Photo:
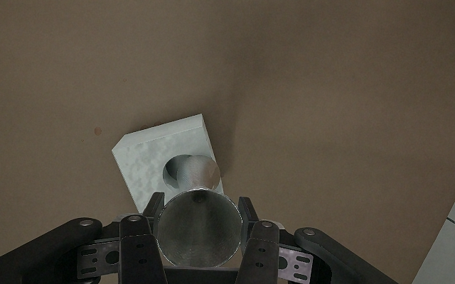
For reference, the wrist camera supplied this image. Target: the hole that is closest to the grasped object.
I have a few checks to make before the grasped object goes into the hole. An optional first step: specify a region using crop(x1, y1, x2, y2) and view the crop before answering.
crop(80, 94, 270, 284)
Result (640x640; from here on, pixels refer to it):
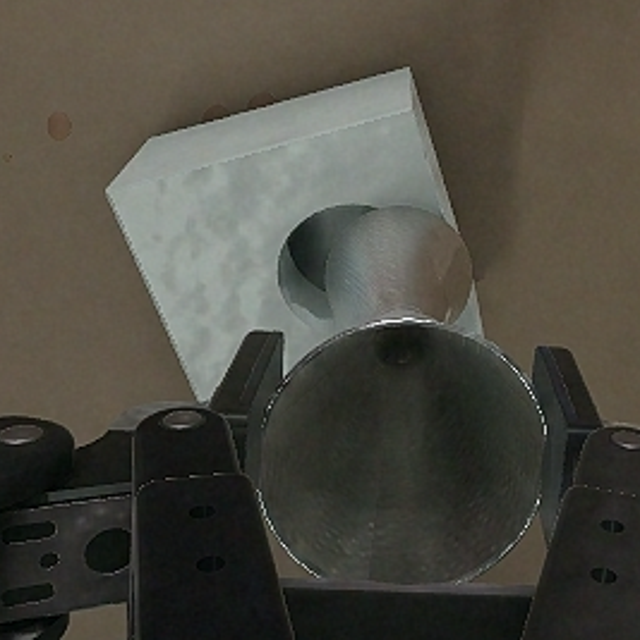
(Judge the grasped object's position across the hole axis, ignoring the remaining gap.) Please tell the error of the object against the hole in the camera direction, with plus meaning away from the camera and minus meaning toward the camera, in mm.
-1.5 mm
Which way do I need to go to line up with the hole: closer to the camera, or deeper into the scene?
Deeper into the scene.
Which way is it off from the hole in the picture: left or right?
Right
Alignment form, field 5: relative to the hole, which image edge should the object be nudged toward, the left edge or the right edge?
Left edge
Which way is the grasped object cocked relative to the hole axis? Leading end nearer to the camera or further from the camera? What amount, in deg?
12 deg further
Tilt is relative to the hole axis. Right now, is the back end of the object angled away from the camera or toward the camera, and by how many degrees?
Toward the camera, 12 degrees
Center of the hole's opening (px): [353, 273]
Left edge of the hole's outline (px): [277, 271]
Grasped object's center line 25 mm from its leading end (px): [400, 301]
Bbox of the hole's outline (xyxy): [277, 204, 427, 338]
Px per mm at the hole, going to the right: 3.5
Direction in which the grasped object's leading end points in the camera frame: [-0.11, -0.13, 0.98]
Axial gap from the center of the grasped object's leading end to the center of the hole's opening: 4.6 mm
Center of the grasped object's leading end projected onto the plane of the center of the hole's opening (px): [399, 270]
